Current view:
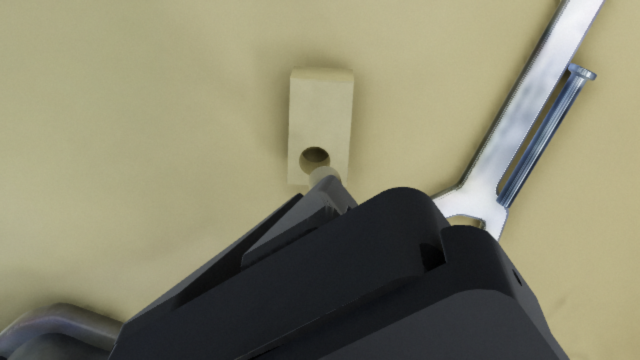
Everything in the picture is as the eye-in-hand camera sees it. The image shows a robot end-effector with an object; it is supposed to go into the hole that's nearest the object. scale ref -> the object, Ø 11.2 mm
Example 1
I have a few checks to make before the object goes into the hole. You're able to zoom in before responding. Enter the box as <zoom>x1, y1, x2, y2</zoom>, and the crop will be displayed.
<zoom>270, 120, 370, 220</zoom>
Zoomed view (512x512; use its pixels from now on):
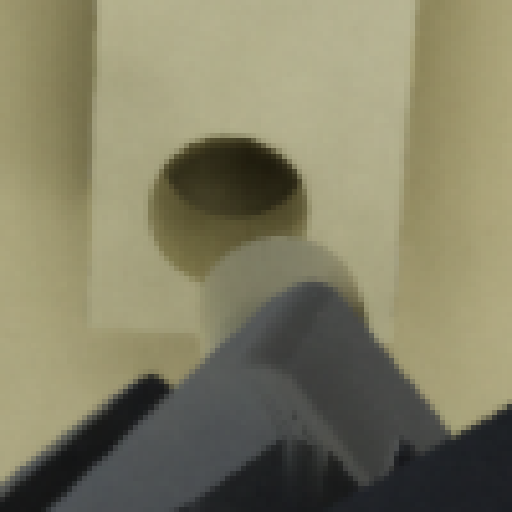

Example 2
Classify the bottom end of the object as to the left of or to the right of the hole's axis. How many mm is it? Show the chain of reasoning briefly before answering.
Leading end at (278, 309), hole at (228, 212)
Gap along the axis ≈ 18.8 mm
Pushed straight in, it lands at (282, 213)
Its miss has a component of 53.2 px to the right
Scale that way ≈ 13.66 px/mm
Offset = 53.2 / 13.66 = 3.9 mm
So: 3.9 mm right

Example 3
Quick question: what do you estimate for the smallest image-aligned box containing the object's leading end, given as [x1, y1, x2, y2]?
[195, 233, 360, 382]

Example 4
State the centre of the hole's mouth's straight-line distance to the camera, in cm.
21.9 cm

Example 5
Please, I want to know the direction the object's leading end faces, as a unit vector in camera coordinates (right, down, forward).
[-0.08, -0.44, 0.89]
